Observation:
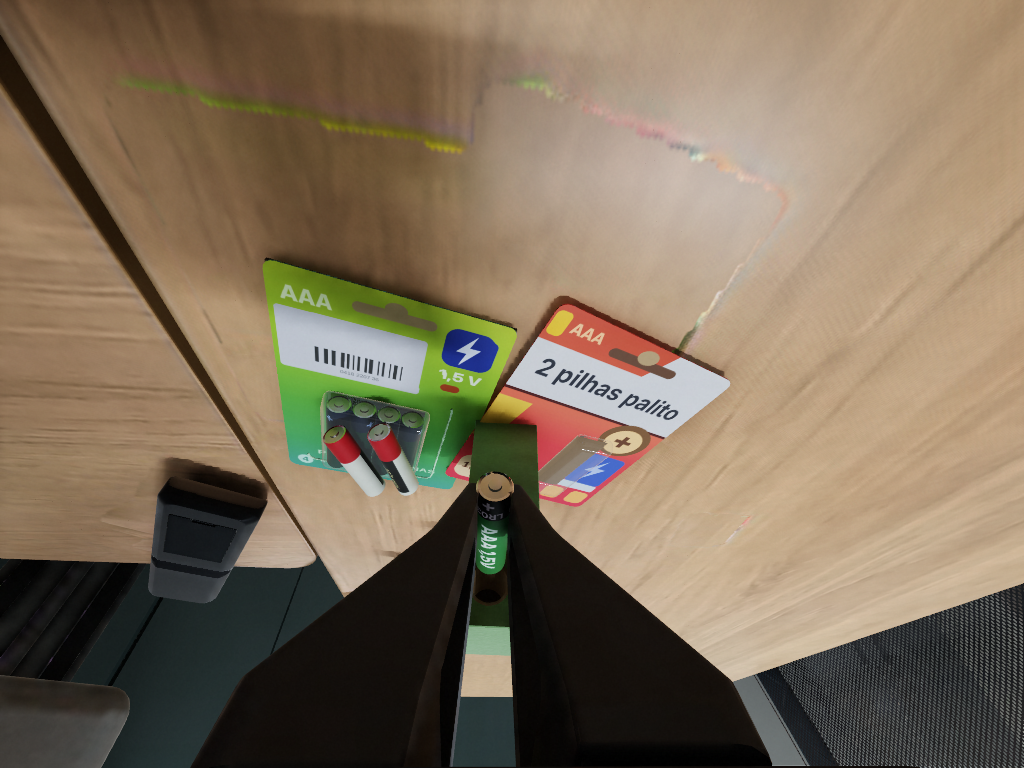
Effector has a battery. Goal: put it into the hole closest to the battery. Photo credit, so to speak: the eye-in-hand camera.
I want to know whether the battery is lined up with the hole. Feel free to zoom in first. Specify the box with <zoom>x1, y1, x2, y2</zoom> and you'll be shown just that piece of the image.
<zoom>400, 480, 540, 620</zoom>
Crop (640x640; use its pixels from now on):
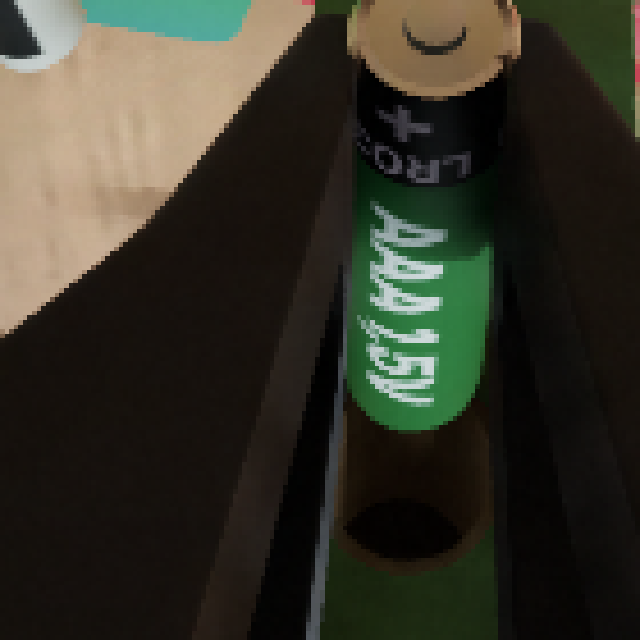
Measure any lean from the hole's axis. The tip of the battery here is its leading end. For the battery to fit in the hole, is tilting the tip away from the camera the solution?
Yes
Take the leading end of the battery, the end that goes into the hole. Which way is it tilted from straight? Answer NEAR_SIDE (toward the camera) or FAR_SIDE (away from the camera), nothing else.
NEAR_SIDE
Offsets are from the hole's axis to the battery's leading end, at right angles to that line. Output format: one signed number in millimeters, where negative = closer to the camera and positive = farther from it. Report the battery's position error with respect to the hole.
6.4
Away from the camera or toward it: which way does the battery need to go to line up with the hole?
toward
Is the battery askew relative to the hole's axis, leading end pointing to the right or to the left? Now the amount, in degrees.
Right, 1°
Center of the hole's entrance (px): [409, 467]
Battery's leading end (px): [413, 364]
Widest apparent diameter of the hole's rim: 180 px
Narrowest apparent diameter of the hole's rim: 168 px
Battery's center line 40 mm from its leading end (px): [432, 60]
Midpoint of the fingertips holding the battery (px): [429, 93]
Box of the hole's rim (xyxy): [324, 380, 493, 560]
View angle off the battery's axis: 25°
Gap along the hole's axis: 2.5 mm
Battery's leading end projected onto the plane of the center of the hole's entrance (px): [411, 377]
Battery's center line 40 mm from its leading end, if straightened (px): [435, 100]
